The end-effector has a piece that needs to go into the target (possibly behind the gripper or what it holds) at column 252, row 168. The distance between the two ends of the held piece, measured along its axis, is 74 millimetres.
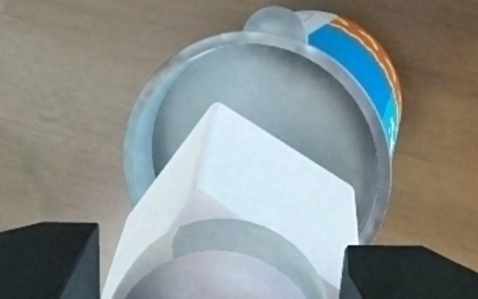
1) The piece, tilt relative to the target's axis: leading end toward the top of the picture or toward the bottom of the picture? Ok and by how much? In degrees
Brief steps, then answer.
Leading end at (243, 206)
30 mm back along its center line: (233, 251)
If it were straight, that would be at (197, 266)
The difference has a component of 15.4 px toward the top of the picture
At about 5.69 px/mm, that's 15.4 / 5.69 = 2.7 mm
Its tail end leans asin(2.7 / 30) = 5° that way, so its leading end points toward the bottom of the picture
Answer: 5 degrees down
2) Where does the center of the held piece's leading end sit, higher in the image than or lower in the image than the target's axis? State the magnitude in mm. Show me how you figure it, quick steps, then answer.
Leading end at (243, 206), target at (252, 168)
Gap along the axis ≈ 22.7 mm
Pushed straight in, it lands at (268, 174)
Its miss has a component of 5.1 px toward the bottom of the picture
Scale that way ≈ 4.04 px/mm
Offset = 5.1 / 4.04 = 1.3 mm
Answer: 1.3 mm lower
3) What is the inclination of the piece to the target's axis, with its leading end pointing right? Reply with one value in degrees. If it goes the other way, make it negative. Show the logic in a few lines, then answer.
Leading end at (243, 206)
30 mm back along its center line: (233, 251)
If it were straight, that would be at (197, 266)
The difference has a component of 34.8 px right
At about 5.71 px/mm, that's 34.8 / 5.71 = 6.1 mm
Its tail end leans asin(6.1 / 30) = 12° that way, so its leading end points left
Answer: -12
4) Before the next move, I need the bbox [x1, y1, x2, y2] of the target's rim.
[133, 43, 378, 288]
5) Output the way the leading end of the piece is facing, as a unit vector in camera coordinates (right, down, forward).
[-0.02, -0.02, 1.00]
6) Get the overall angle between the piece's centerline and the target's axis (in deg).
13
